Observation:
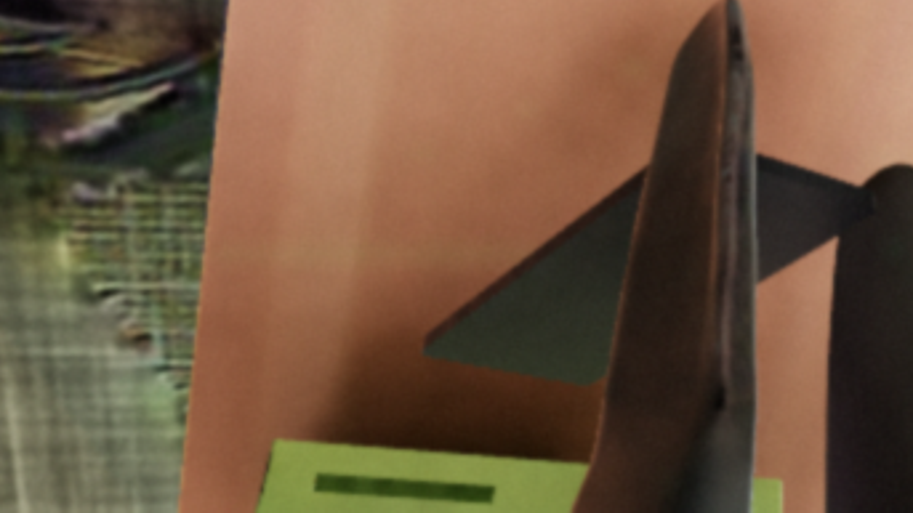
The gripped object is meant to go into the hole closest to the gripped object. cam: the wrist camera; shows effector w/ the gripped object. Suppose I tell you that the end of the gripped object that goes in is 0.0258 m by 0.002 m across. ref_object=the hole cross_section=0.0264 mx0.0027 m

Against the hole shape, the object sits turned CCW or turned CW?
CCW

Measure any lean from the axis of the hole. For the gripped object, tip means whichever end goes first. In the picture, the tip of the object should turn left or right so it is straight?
right

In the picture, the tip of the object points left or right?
left

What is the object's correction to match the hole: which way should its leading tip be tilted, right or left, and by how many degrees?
Right, 17.2 degrees

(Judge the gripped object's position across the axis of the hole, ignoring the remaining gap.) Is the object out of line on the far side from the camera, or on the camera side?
On the far side from the camera, 8 mm.

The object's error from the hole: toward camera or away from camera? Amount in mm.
Away from camera, 8 mm.

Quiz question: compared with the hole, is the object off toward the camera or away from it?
Away from it

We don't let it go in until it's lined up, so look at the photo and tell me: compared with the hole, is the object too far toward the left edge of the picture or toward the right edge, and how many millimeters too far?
Toward the right edge, 7 mm

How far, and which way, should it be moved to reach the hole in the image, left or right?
7 mm left
